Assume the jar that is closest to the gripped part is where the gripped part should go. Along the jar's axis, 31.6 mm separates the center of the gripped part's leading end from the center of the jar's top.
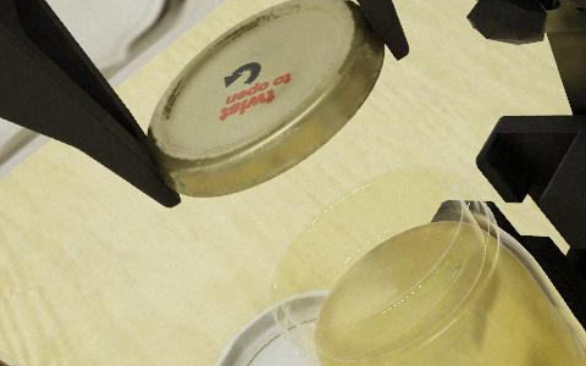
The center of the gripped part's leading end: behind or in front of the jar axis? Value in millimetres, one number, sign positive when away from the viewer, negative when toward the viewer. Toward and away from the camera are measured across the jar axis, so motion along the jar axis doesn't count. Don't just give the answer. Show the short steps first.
Lower end at [272, 106], jar at [367, 246]
Gap along the axis ≈ 31.6 mm
Pushed straight on, it lands at [346, 208]
Its miss has a component of 42.6 px away from the viewer
Scale that way ≈ 2.4 px/mm
Offset = 42.6 / 2.4 = 17.8 mm
Final answer: 17.8
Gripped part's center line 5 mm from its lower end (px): [260, 89]
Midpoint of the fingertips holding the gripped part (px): [283, 119]
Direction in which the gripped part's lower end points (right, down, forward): [0.53, 0.69, 0.49]
